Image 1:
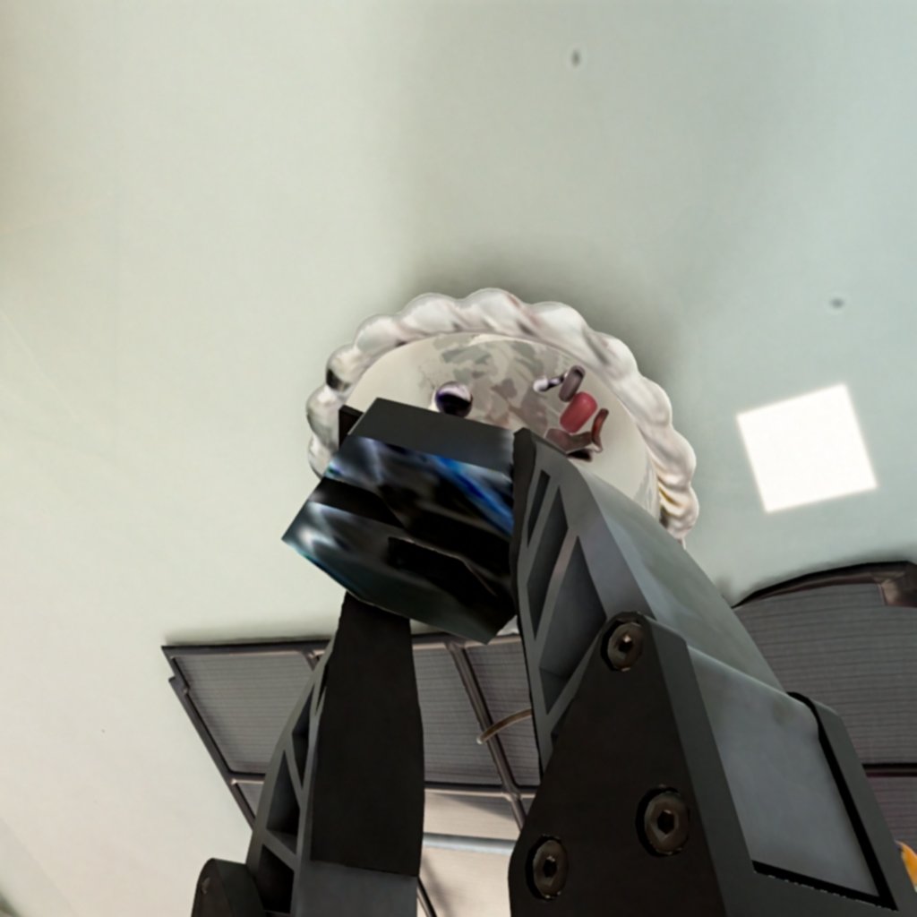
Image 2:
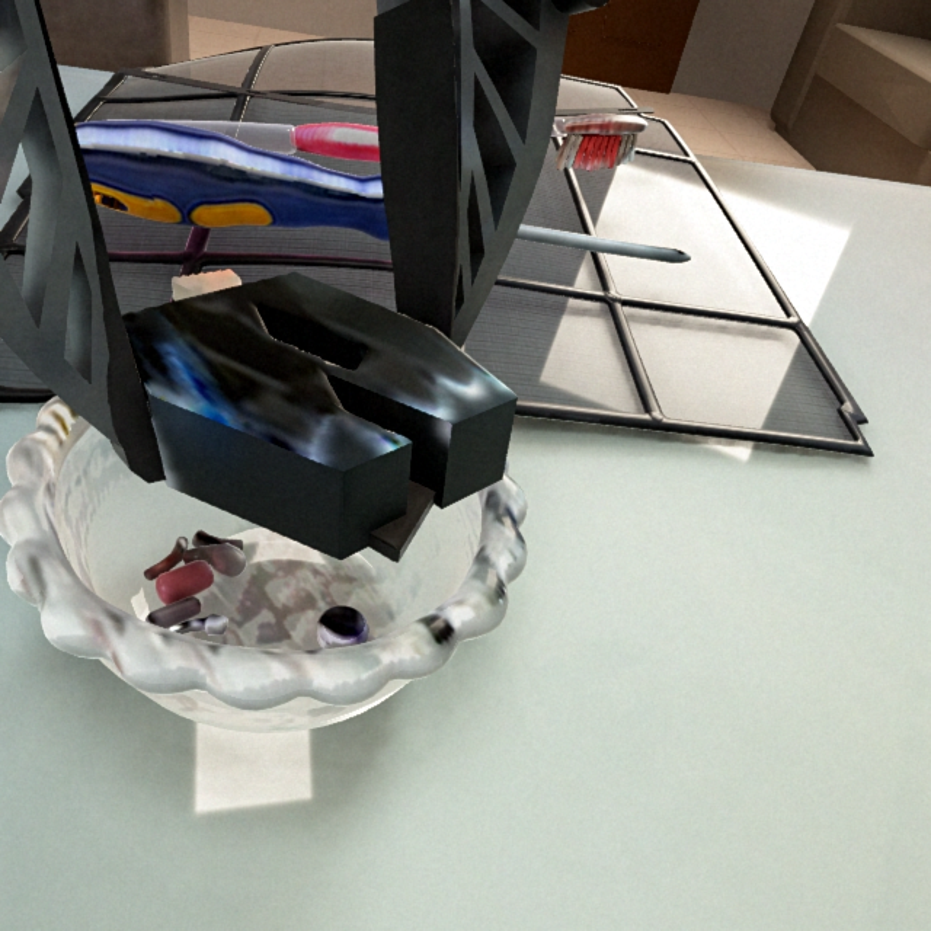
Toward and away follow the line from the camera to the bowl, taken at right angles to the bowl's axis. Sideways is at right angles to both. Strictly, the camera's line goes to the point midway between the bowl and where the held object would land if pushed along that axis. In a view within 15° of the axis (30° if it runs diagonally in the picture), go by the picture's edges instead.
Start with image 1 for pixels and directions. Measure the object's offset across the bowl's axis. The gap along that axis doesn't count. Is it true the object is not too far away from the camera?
Yes
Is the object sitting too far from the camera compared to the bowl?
No
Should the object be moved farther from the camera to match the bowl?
Yes
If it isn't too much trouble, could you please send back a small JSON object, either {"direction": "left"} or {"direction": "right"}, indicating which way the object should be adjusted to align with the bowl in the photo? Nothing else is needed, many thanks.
{"direction": "right"}
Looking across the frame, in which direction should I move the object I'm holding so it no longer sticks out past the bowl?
To the right.
